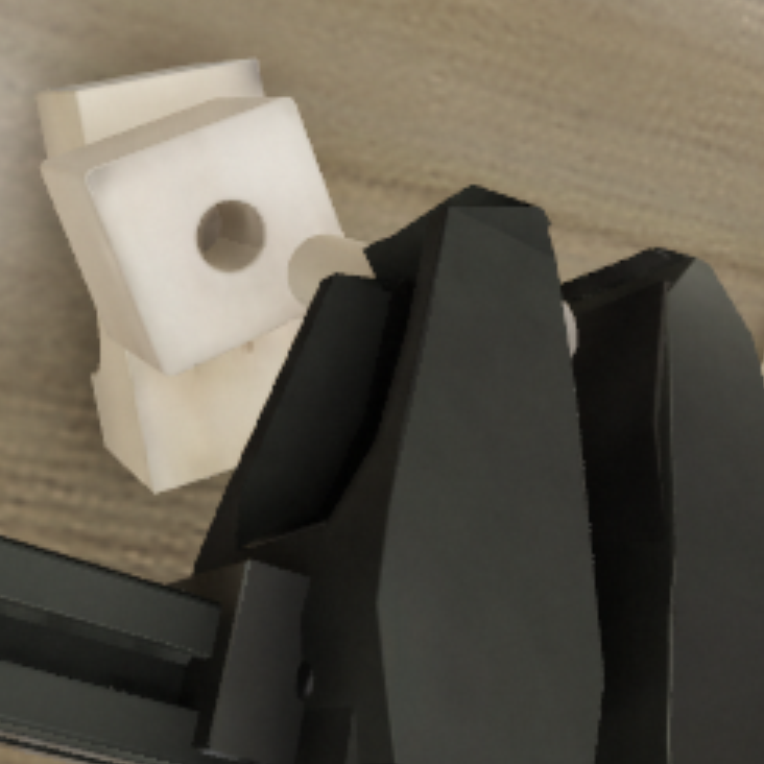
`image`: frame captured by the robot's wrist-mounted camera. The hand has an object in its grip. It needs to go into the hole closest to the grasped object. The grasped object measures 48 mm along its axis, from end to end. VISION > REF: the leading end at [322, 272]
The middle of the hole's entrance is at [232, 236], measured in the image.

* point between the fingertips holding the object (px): [530, 252]
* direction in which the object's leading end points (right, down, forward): [-0.42, -0.05, 0.91]
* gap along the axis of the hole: 0.0198 m
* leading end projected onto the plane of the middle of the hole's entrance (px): [261, 254]
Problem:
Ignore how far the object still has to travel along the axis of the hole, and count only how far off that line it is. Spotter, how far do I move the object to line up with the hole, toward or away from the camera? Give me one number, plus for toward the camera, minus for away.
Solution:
+4.7 mm
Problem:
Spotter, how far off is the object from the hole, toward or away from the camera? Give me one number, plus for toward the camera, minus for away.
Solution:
-4.7 mm
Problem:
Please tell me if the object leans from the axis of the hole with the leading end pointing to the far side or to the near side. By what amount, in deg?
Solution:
Hard to tell from this view: somewhere between 11 deg to the near side and 19 deg to the far side. I'd look again from closer, or from another side.
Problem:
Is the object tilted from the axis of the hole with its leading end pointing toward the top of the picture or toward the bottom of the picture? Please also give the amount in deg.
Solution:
Unclear from this view: probably between 10 deg up and 20 deg down. A closer look or another angle would help.
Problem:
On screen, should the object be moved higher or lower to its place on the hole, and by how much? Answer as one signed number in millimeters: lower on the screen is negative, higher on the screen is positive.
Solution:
+1.2 mm
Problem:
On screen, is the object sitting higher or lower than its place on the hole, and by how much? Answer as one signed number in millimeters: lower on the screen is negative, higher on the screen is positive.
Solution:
-1.2 mm
